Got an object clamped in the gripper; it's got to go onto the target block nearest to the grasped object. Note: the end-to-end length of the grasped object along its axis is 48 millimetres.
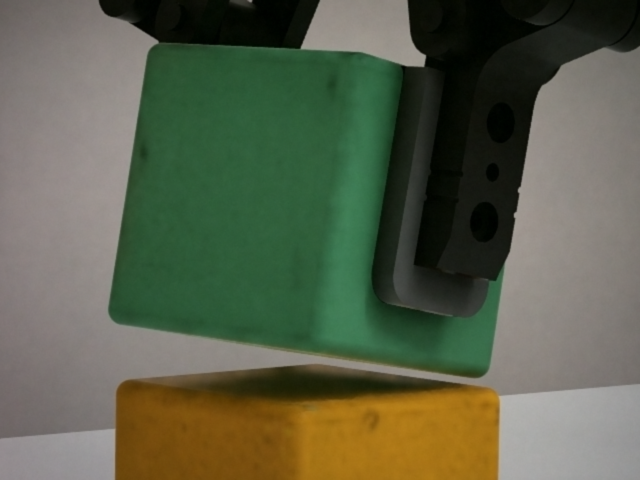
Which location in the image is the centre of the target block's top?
(307, 383)
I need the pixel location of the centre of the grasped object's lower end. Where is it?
(298, 352)
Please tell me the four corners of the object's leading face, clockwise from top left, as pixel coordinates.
(101, 322), (317, 353), (492, 381), (281, 350)
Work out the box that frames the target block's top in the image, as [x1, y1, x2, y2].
[112, 361, 503, 408]
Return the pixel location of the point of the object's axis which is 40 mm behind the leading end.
(333, 116)
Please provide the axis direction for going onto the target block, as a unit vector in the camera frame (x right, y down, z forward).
[-0.02, 1.00, 0.06]
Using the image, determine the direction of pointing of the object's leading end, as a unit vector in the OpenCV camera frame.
[-0.15, 0.99, -0.05]
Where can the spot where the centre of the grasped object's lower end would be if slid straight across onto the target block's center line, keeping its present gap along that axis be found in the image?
(308, 351)
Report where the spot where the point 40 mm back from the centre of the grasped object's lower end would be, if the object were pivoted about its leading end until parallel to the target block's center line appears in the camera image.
(302, 112)
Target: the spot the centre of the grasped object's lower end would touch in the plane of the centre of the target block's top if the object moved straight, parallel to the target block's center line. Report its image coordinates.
(297, 383)
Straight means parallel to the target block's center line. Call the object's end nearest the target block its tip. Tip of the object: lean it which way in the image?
Right
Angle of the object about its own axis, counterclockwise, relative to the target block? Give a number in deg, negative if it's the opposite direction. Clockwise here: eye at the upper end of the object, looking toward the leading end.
+8
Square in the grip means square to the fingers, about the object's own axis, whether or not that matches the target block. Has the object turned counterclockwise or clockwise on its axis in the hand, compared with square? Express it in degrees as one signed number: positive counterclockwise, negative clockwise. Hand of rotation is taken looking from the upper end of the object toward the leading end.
+7
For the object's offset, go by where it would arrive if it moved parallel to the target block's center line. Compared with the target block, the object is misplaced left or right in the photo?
Left
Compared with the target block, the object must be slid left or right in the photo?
Right
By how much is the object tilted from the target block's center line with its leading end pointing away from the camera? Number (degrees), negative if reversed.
-7
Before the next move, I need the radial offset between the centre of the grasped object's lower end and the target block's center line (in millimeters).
2.2 mm
